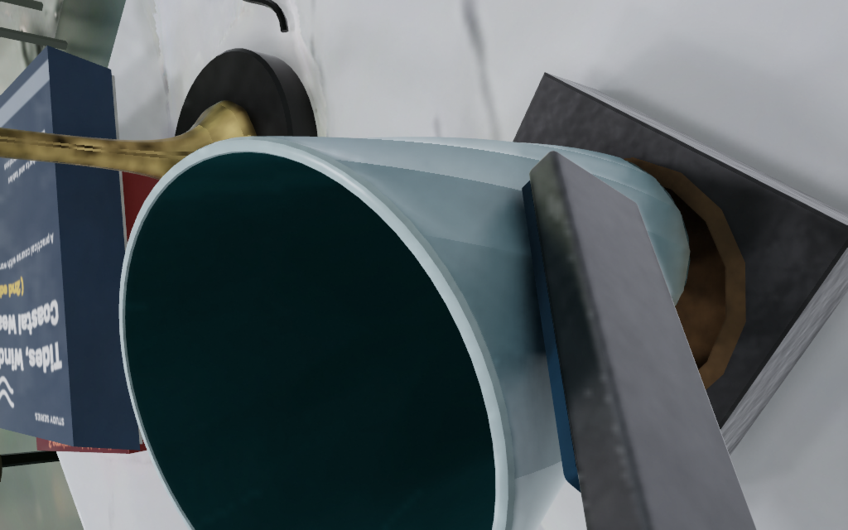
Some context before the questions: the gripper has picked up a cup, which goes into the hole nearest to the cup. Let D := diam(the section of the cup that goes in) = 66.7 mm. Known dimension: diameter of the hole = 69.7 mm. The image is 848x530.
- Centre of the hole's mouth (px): (611, 289)
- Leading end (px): (589, 250)
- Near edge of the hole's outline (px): (727, 289)
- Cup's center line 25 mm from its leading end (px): (553, 268)
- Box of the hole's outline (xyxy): [519, 176, 725, 404]
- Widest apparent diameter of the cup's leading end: 197 px
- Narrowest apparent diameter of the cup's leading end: 180 px
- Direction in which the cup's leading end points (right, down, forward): [0.58, -0.21, 0.79]
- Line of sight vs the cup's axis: 25°
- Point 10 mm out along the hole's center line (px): (593, 290)
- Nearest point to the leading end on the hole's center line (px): (598, 290)
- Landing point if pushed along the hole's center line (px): (602, 251)
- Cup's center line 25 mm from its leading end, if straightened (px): (541, 250)
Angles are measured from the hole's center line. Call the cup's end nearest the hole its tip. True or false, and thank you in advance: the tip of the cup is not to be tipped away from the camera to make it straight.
True
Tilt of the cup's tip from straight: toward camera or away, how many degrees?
Away, 8°
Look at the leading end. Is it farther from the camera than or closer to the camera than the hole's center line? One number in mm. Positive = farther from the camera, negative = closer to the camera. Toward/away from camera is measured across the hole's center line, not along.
2.6
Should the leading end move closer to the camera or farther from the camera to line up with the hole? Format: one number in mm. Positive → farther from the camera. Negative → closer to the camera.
-2.6
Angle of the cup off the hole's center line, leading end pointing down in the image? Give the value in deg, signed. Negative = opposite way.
-12
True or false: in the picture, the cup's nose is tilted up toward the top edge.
True
